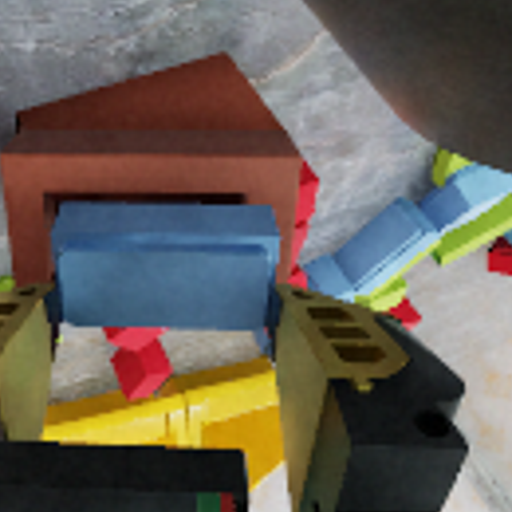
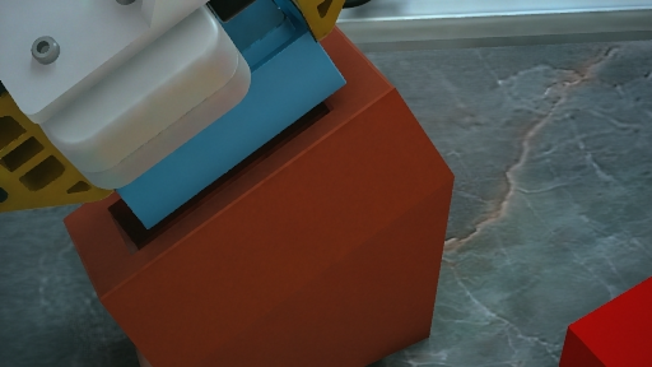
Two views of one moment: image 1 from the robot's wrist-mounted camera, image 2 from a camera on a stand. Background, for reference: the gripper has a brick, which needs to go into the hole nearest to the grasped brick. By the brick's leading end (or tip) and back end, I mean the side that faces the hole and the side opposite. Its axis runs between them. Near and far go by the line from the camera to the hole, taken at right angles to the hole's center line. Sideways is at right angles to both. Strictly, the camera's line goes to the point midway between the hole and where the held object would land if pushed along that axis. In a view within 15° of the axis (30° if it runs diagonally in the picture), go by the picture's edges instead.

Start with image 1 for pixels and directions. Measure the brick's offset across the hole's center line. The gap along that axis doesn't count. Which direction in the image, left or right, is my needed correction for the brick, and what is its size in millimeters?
Left, 6.9 mm

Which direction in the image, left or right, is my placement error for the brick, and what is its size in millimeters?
Right, 6.9 mm

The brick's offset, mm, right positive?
6.9 mm

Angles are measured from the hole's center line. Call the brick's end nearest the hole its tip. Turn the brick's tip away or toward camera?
away

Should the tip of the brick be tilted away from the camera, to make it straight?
Yes

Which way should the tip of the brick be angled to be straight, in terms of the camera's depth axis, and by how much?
Away from the camera, 5.2°
